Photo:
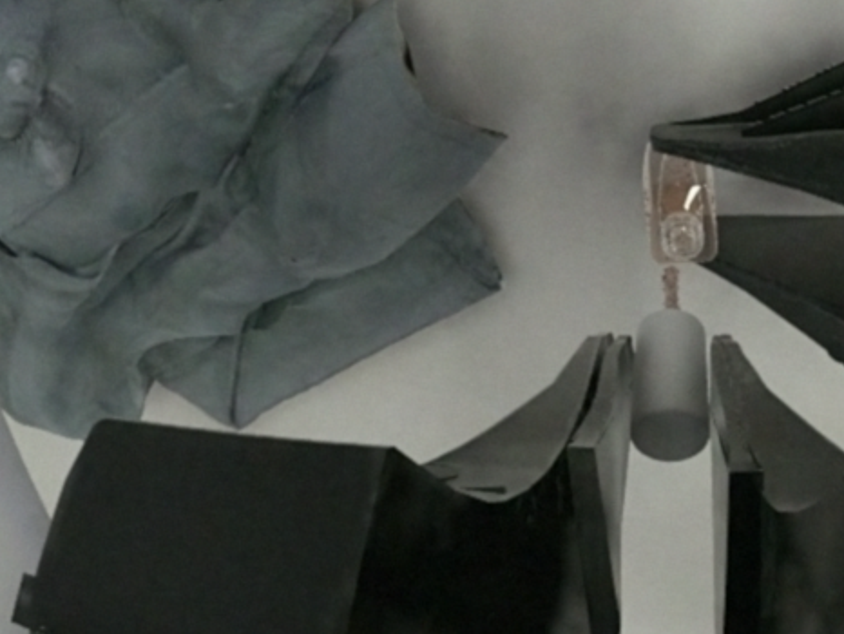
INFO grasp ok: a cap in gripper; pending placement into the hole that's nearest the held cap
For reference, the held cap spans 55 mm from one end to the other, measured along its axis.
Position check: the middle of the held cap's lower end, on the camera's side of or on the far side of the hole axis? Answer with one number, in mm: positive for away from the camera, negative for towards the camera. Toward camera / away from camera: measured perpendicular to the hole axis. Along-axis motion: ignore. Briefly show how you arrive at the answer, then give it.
Leading end at x=671, y=271, hole at x=682, y=244
Gap along the axis ≈ 21.0 mm
Pushed straight in, it lands at x=671, y=230
Its miss has a component of 13.6 px towards the camera
Scale that way ≈ 3.33 px/mm
Offset = 13.6 / 3.33 = 4.1 mm
So: -4.1
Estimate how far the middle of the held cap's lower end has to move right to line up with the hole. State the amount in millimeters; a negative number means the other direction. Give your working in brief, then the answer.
Leading end at x=671, y=271, hole at x=682, y=244
Gap along the axis ≈ 21.0 mm
Pushed straight in, it lands at x=671, y=230
Its miss has a component of 11.4 px left
Scale that way ≈ 3.76 px/mm
Offset = 11.4 / 3.76 = 3.0 mm
So: 3.0
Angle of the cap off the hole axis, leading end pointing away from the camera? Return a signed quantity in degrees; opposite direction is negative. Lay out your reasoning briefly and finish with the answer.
If it were straight, the cap would be seen about 30° from end-on
It's seen about 34° from end-on
Its back end leans 34 - 30 = 4° away from the camera, so its leading end points towards the camera
So: -4
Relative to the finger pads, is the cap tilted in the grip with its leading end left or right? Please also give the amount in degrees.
left, 1°
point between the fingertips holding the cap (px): x=669, y=296
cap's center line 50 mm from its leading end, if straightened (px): x=670, y=410
